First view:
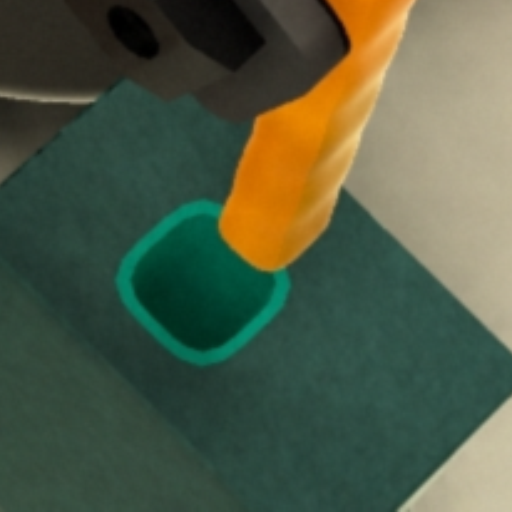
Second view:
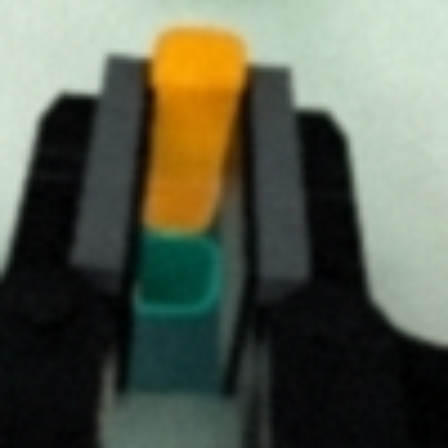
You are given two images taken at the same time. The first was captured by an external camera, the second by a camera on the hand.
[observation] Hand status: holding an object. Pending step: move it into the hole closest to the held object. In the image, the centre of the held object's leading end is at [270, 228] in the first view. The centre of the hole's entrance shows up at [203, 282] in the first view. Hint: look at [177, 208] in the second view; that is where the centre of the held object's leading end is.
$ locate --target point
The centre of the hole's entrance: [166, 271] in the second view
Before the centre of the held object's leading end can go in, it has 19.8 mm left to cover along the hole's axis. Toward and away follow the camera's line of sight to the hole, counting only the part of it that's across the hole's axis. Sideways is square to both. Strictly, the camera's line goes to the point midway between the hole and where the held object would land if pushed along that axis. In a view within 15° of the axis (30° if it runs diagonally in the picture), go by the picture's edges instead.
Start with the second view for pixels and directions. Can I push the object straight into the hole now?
No. Tilt the object's back end 3° to the left and 9° further from the camera, pivoting on its leading end. Shift the object 2.0 mm to the left and 2.3 mm nearer to the camera. Then slide it straight in.
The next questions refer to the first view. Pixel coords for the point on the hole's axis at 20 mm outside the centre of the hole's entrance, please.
[265, 201]
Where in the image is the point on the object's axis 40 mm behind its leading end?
[345, 30]
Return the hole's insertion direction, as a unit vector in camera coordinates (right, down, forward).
[-0.33, 0.47, 0.82]
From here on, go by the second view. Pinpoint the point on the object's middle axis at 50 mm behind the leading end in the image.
[199, 73]
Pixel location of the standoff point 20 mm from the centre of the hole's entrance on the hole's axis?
[164, 220]
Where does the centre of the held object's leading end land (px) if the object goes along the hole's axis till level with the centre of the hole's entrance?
[178, 259]
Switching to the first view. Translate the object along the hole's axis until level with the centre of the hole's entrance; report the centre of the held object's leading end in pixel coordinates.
[209, 307]
